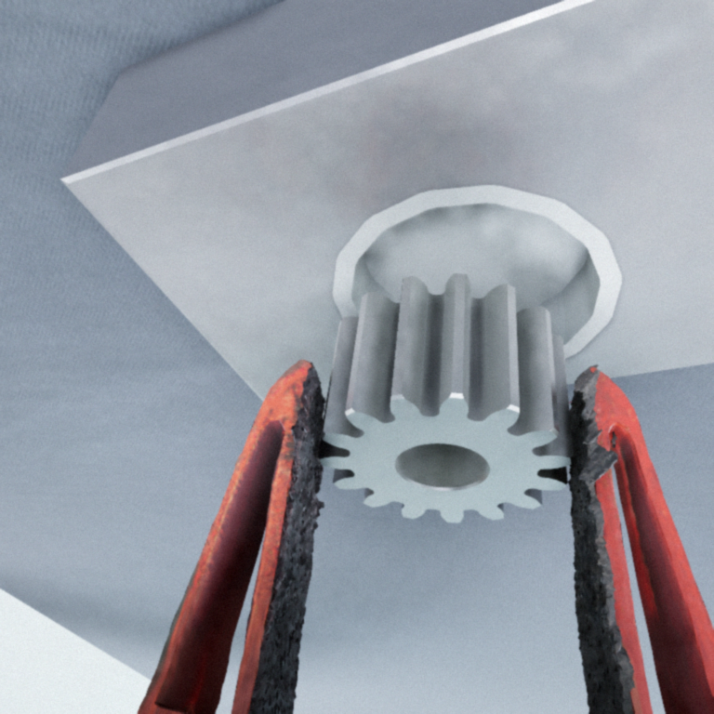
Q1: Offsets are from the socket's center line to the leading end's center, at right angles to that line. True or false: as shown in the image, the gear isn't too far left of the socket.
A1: False
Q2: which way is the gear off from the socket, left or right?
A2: left
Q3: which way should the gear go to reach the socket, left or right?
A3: right
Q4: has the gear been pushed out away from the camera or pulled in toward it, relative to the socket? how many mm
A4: pushed out away from the camera, 1 mm
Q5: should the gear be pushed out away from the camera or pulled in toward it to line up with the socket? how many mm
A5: pulled in toward the camera, 1 mm
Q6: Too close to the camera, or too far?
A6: Too far.
